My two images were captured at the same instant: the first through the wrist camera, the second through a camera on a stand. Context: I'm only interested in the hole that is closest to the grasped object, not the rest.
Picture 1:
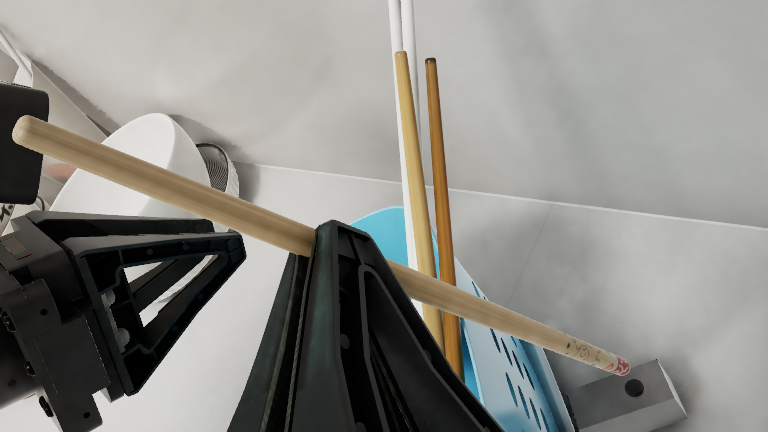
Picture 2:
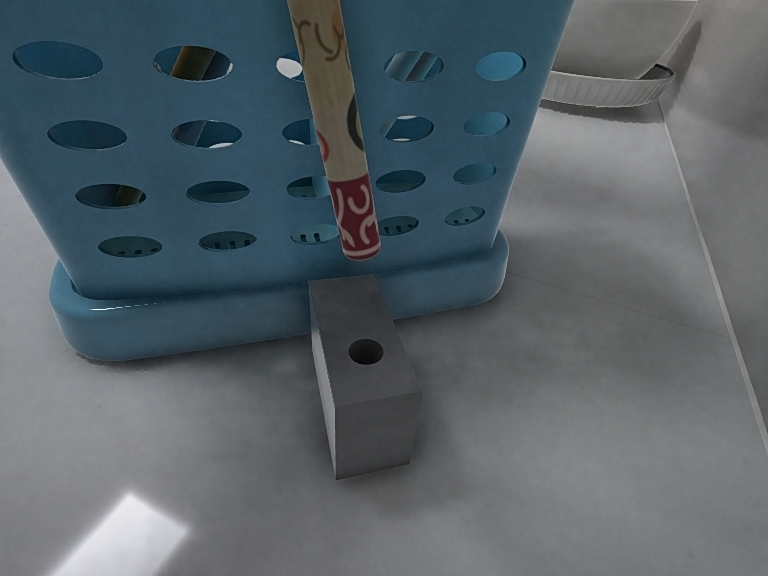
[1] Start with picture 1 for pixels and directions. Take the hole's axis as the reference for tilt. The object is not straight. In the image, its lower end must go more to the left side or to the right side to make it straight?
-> left
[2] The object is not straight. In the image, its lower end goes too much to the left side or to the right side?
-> right
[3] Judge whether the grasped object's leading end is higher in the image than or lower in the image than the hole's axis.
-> Lower
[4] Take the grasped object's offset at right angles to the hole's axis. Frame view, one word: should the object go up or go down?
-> up
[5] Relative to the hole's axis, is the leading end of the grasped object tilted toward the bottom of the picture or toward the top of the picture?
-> Up
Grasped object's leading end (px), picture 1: (622, 367)
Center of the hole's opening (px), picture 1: (634, 388)
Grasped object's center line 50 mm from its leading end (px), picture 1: (574, 348)
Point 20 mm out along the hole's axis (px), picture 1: (622, 372)
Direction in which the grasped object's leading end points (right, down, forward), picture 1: [0.63, 0.31, 0.71]
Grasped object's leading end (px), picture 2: (363, 253)
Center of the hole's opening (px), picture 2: (366, 351)
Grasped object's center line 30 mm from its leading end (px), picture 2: (329, 82)
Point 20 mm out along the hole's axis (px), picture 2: (369, 285)
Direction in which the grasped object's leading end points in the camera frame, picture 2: [0.15, 0.84, 0.53]
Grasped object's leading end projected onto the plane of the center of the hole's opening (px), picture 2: (358, 359)
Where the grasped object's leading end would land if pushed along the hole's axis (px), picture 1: (640, 390)
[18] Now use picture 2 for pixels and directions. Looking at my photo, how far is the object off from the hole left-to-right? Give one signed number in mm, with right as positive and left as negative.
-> -2 mm
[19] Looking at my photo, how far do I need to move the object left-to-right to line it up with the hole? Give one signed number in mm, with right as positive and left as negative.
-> +2 mm
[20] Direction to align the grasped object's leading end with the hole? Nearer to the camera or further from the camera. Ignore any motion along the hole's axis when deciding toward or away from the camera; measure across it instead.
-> Further
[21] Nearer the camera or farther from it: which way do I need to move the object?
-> Farther from it.
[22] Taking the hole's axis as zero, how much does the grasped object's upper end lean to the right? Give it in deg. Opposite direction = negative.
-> -12
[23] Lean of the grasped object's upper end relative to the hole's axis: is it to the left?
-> Yes
